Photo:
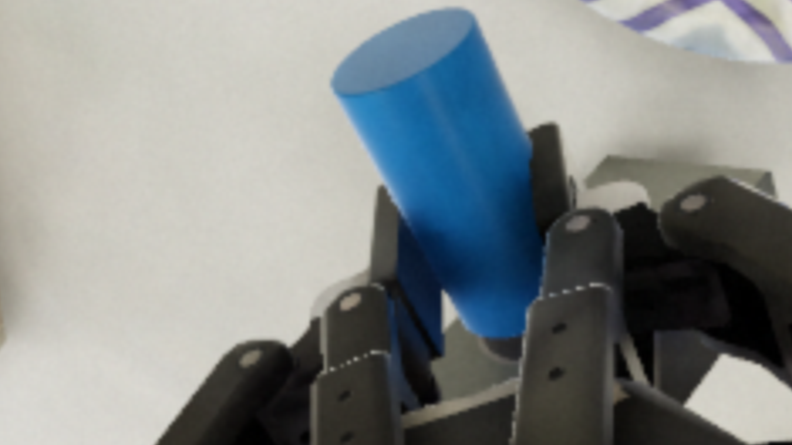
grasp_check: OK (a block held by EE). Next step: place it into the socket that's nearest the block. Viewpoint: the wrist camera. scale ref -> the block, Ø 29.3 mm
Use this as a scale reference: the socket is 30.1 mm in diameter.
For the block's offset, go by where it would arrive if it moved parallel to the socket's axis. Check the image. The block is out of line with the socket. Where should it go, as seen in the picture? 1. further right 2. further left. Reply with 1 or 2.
1
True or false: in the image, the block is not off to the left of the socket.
False
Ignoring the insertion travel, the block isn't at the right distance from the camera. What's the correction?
Move it farther from the camera.
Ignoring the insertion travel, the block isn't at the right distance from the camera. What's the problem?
It's too close to the camera.
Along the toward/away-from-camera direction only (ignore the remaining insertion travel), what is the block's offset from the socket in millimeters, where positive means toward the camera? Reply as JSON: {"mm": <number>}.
{"mm": 4.5}
